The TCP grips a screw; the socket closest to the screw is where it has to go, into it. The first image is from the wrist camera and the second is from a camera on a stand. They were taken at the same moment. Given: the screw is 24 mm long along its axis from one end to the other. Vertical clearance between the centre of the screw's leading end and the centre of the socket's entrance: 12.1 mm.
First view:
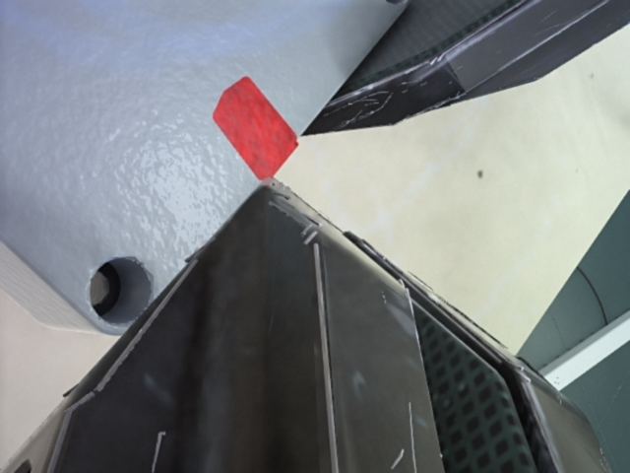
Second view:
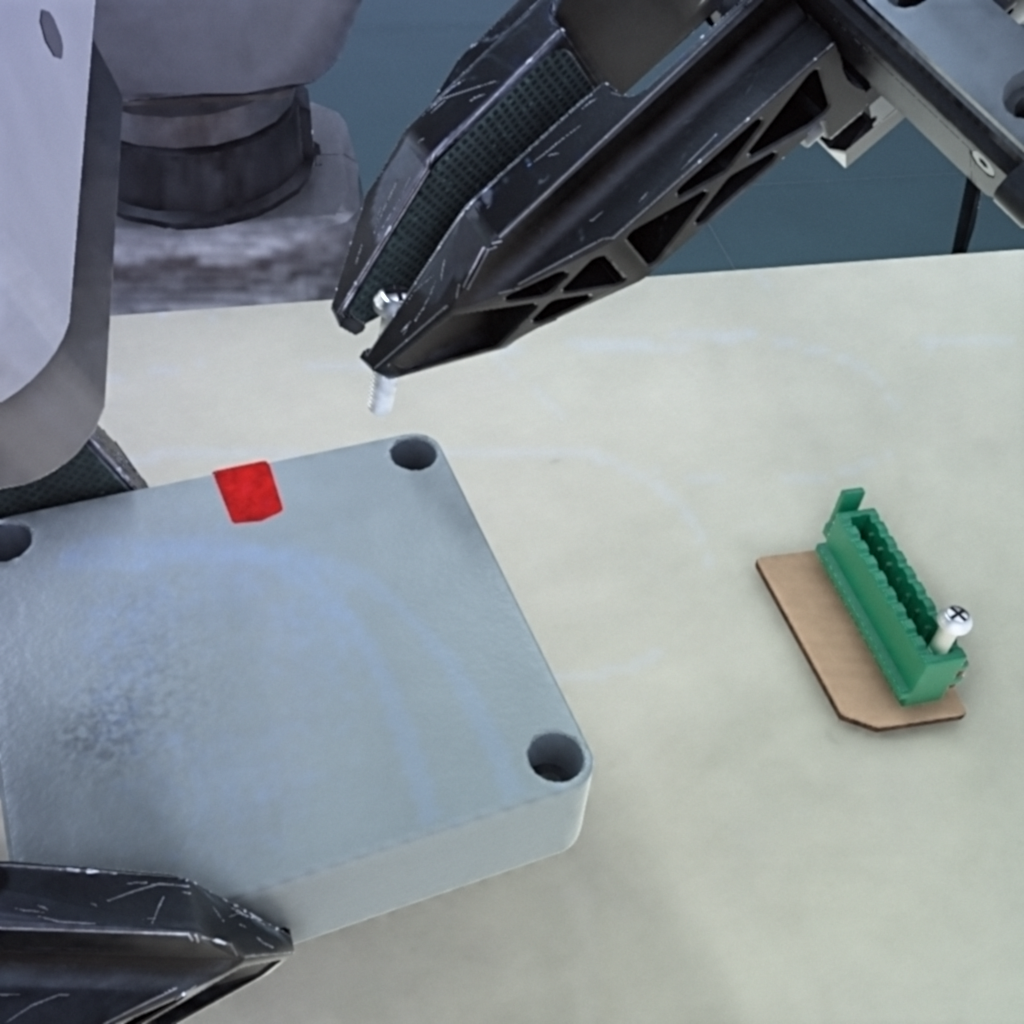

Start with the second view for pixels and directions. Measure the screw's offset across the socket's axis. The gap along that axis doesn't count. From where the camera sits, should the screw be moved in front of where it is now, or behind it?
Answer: behind

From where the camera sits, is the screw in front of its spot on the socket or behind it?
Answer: in front

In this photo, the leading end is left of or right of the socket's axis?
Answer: left

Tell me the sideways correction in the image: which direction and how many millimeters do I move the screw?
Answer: Right, 5.9 mm
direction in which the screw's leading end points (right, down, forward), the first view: [-0.57, -0.07, 0.82]
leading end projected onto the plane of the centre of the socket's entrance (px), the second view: (380, 460)
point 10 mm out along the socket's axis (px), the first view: (164, 295)

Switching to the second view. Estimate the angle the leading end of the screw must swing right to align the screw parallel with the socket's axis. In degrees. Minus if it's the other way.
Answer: +7

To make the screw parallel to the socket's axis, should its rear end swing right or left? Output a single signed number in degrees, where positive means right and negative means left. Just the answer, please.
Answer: -7
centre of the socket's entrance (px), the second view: (413, 453)

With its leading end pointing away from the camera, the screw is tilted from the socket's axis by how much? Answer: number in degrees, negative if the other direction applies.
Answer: -1
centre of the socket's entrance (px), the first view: (122, 291)
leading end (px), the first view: (207, 255)
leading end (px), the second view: (379, 409)
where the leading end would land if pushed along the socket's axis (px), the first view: (154, 254)
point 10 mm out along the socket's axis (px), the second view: (414, 411)
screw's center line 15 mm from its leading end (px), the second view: (390, 338)
